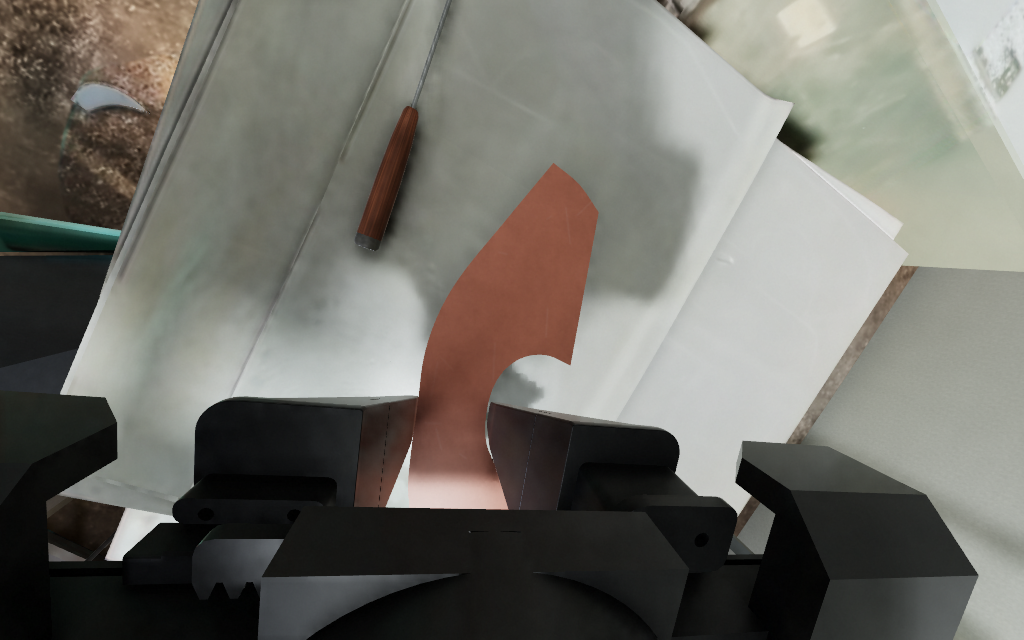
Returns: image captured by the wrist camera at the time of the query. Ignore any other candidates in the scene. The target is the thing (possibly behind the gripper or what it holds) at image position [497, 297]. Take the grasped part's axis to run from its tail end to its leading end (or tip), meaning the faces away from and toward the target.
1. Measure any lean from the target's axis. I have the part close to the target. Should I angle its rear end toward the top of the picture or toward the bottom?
Bottom
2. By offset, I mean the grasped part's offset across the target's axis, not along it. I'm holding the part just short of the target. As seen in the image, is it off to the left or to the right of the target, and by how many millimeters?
To the left, 6.1 mm
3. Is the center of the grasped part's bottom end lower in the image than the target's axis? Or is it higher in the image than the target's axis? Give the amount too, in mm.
27.9 mm lower
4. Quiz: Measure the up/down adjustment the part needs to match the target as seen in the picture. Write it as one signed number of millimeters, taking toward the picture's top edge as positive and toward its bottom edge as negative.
+27.9 mm
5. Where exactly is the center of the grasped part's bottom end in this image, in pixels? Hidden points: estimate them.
(499, 376)
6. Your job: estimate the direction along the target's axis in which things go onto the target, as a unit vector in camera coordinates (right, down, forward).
[-0.17, -0.19, 0.97]
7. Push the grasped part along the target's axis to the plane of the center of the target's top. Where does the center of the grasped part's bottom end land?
(487, 345)
